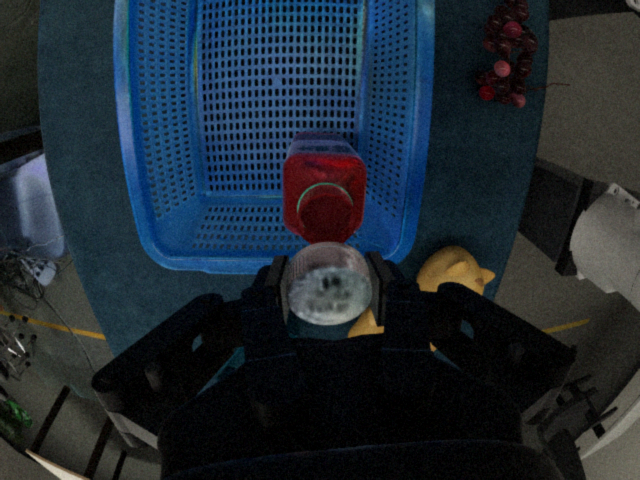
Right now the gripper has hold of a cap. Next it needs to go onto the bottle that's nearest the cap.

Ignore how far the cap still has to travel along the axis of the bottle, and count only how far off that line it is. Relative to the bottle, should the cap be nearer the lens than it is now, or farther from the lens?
Nearer
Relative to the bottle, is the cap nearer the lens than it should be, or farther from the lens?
Farther
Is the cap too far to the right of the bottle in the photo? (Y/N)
N
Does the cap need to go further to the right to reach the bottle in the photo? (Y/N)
Y
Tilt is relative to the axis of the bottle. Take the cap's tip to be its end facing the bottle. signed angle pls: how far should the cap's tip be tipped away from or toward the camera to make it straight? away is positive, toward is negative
+8°
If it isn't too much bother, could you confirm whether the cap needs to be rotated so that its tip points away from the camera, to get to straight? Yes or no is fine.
Yes
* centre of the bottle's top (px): [326, 221]
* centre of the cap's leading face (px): [327, 274]
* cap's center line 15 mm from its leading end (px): [329, 296]
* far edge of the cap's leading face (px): [330, 302]
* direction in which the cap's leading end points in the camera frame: [-0.04, -0.57, 0.82]
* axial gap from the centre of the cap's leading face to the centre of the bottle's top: 33.3 mm
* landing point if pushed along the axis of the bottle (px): [324, 243]
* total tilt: 8°
